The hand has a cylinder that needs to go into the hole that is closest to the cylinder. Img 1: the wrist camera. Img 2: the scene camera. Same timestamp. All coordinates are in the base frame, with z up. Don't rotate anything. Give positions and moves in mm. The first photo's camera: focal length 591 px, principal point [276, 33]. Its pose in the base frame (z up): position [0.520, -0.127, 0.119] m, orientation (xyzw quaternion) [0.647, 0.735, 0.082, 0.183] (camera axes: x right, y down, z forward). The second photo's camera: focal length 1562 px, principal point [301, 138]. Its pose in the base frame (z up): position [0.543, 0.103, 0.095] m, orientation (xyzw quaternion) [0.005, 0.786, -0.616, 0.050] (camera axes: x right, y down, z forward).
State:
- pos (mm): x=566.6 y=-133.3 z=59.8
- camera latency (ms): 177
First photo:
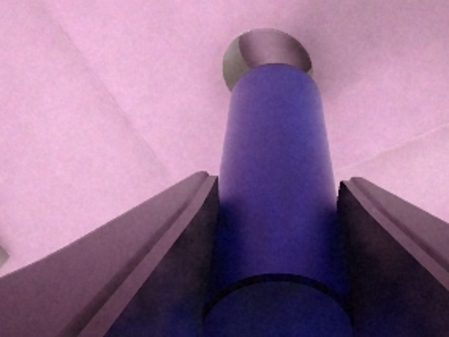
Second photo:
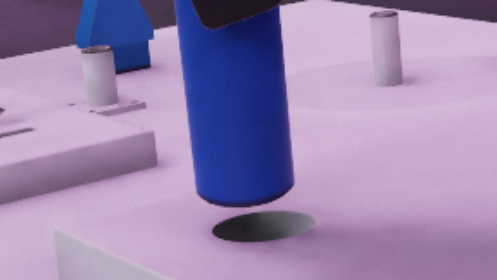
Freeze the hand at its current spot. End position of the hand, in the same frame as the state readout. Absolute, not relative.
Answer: x=566.6 y=-133.3 z=59.8
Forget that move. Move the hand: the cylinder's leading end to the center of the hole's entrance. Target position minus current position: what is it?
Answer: x=-2.1 y=-3.1 z=-7.4
